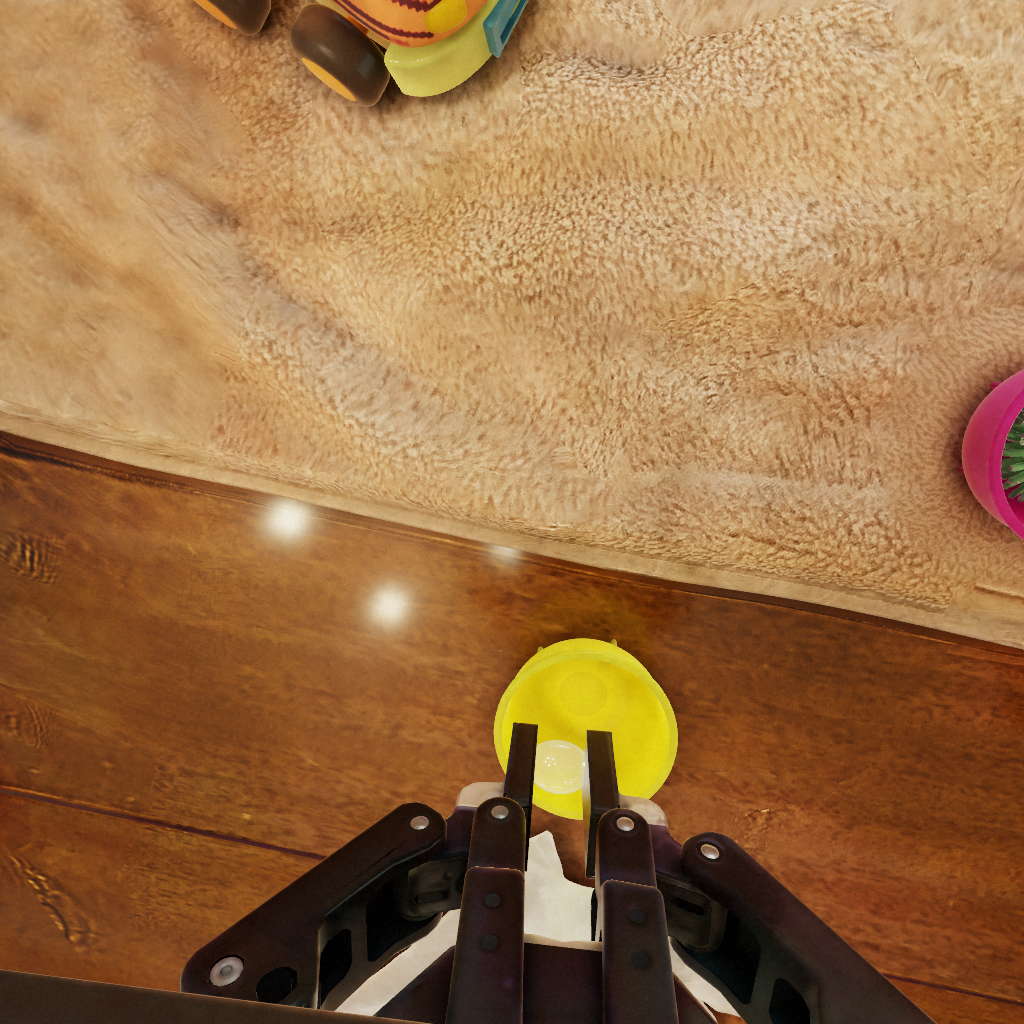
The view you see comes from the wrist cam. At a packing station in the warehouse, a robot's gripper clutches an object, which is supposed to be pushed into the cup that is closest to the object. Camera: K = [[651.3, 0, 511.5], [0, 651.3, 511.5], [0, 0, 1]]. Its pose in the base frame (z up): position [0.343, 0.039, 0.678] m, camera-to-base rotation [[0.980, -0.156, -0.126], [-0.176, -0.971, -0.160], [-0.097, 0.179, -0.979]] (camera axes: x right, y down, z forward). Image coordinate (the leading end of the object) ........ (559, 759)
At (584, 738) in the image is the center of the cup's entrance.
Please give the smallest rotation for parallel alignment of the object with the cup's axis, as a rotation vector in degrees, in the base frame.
[-14, 2, 0]
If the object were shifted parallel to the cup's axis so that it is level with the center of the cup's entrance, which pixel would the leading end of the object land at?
(560, 737)
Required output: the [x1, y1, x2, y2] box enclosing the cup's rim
[501, 659, 669, 813]
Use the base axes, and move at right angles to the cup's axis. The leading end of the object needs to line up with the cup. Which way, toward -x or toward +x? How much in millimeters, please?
8 mm +x
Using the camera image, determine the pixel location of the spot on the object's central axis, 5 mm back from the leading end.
(558, 772)
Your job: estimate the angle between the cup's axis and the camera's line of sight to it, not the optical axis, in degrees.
29
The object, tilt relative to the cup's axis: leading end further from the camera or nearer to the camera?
Nearer
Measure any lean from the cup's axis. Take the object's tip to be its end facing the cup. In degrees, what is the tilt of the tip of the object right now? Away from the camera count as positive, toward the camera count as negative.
-14°
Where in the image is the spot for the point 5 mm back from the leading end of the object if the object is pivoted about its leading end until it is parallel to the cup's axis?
(558, 769)
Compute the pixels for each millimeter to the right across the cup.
3.1
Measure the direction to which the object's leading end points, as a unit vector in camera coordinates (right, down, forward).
[0.09, -0.41, 0.91]
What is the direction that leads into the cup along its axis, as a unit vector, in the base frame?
[0.00, 0.00, -1.00]
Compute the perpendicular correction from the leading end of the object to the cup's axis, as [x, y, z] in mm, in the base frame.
[7.9, -1.6, 0.0]
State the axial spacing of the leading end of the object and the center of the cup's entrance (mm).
14
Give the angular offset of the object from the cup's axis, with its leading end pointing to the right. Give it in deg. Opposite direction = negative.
0
